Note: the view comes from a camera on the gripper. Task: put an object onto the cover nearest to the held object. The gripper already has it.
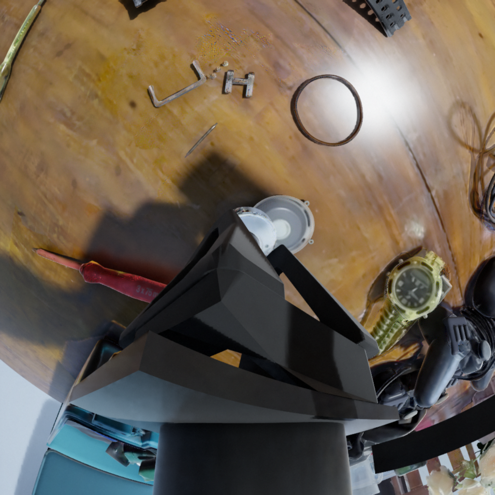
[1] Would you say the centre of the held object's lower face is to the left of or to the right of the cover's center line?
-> Left
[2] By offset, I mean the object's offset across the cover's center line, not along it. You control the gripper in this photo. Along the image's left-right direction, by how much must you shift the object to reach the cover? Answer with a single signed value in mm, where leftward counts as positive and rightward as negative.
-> -20 mm
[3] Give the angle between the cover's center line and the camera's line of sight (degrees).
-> 27 deg
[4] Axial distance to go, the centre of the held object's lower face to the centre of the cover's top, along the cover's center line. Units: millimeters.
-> 4 mm
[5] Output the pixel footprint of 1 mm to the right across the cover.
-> 1.7
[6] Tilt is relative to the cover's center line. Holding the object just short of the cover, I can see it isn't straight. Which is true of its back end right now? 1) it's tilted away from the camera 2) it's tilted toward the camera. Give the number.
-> 1
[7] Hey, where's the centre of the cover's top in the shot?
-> [279, 230]
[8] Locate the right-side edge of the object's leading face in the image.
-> [273, 227]
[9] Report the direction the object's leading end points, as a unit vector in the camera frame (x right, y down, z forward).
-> [-0.16, -0.51, 0.84]
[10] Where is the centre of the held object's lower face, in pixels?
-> [244, 234]
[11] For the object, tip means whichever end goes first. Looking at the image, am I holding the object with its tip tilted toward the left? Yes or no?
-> Yes
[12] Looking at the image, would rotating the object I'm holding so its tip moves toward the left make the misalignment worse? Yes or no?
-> Yes
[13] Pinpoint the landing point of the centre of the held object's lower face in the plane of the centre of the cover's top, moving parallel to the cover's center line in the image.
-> [244, 231]
